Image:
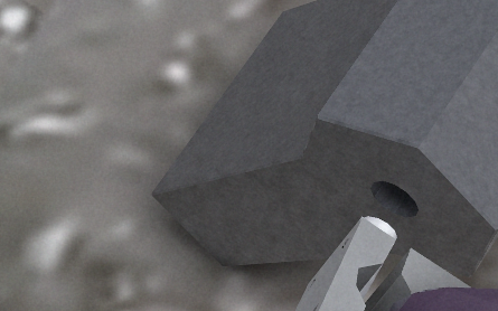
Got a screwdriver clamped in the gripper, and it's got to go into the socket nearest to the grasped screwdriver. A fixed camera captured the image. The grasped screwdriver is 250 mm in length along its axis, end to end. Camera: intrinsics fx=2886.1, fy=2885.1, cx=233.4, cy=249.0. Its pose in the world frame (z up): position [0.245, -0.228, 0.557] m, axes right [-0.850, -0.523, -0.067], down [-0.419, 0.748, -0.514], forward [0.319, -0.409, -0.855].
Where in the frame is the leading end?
(378, 230)
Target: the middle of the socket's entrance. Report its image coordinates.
(394, 199)
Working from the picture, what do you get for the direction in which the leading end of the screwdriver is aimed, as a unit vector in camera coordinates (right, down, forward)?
[0.45, -0.75, 0.49]
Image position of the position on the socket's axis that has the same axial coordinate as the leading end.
(373, 230)
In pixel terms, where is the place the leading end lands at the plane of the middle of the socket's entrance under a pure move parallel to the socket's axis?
(399, 198)
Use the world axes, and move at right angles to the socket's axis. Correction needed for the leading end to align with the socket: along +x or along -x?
+x
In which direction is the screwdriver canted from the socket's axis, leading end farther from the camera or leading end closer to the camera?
Farther
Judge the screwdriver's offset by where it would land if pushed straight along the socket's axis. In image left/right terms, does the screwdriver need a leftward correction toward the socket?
Yes
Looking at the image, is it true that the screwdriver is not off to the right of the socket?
No
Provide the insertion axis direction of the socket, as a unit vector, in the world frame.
[0.00, -1.00, 0.00]
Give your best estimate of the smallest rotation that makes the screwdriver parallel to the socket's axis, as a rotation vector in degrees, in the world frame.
[-4, 0, -5]
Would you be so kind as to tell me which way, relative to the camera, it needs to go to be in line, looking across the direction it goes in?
Away from the camera
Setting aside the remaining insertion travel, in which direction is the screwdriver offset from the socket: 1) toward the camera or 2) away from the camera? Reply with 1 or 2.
1
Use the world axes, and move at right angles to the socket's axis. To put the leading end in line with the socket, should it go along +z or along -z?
-z
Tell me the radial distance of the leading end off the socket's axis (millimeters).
2 mm
